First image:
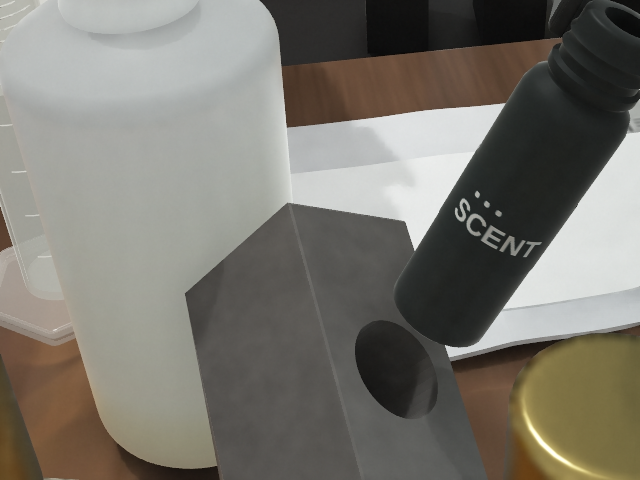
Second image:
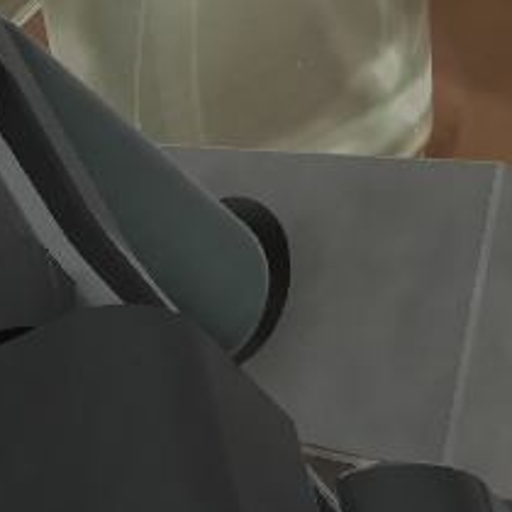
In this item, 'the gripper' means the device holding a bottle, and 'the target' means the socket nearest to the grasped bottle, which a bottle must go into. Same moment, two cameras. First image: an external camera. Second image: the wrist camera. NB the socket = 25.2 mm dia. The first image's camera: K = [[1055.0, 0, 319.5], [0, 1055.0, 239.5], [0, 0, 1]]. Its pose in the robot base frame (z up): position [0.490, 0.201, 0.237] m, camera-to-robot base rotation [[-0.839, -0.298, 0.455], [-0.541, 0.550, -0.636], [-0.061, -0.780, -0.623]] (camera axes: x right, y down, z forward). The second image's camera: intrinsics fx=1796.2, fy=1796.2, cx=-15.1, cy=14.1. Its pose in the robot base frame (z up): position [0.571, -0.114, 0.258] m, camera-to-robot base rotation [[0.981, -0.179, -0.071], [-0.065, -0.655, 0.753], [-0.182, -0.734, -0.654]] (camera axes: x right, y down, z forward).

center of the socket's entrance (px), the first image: (397, 368)
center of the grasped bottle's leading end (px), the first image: (436, 313)
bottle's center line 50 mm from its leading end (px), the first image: (545, 149)
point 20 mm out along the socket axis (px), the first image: (454, 331)
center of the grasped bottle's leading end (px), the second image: (191, 295)
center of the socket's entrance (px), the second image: (221, 283)
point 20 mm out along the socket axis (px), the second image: (120, 250)
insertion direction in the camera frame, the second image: [0.76, 0.31, 0.57]
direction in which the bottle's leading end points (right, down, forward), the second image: [0.52, 0.45, 0.73]
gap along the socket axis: 0.0133 m
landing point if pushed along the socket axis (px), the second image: (258, 316)
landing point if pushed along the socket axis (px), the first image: (399, 337)

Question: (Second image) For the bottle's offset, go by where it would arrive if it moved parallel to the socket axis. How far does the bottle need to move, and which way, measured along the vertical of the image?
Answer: 2.8 mm toward the top

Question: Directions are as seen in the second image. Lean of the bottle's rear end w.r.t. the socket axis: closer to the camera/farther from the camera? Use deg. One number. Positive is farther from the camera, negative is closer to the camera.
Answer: -15

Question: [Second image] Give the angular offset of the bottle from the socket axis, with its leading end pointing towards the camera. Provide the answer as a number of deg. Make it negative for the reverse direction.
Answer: -15

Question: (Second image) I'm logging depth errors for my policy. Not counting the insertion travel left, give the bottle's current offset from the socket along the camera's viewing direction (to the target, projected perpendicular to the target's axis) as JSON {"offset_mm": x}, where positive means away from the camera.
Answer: {"offset_mm": -8.6}

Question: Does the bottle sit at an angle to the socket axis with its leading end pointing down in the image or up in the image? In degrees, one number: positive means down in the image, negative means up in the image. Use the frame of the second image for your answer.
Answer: 11

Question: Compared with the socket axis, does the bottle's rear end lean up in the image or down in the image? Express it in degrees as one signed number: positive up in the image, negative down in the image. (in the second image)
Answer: 11
